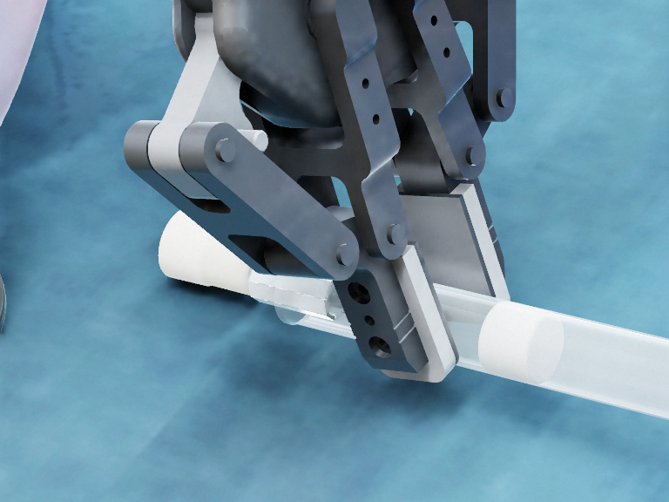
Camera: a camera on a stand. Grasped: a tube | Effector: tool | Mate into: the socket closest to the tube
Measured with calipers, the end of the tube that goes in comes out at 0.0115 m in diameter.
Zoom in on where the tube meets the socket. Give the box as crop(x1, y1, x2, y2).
crop(170, 180, 340, 350)
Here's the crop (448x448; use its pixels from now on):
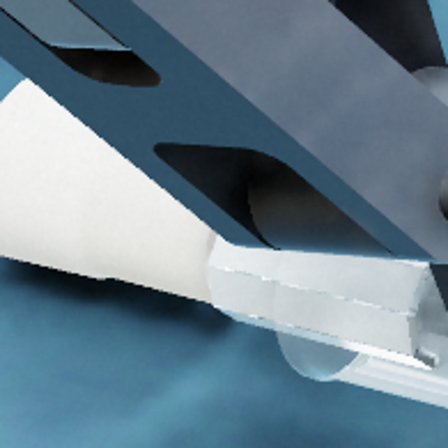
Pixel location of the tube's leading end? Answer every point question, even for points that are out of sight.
(244, 259)
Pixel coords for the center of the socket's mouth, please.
(240, 236)
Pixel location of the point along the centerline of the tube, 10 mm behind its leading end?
(325, 279)
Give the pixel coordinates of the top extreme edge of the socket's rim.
(261, 175)
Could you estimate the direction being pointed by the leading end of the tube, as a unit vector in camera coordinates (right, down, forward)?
[-0.81, -0.19, 0.55]
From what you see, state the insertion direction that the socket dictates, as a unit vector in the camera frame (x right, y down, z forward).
[-0.85, -0.28, 0.45]
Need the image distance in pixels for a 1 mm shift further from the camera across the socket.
4.7
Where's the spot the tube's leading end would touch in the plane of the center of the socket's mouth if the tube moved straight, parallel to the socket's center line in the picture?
(206, 246)
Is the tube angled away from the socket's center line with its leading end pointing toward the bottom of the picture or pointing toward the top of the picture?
down
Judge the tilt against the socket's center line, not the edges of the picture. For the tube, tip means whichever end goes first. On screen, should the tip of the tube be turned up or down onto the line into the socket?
up
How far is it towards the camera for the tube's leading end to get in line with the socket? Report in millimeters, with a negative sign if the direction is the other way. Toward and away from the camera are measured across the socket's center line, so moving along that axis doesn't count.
-6.1
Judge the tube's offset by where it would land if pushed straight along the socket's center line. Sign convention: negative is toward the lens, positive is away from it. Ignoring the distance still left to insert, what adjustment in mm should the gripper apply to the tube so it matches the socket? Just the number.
6.1
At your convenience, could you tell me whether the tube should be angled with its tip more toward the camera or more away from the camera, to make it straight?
Toward
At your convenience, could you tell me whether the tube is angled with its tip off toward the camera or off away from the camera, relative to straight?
Away
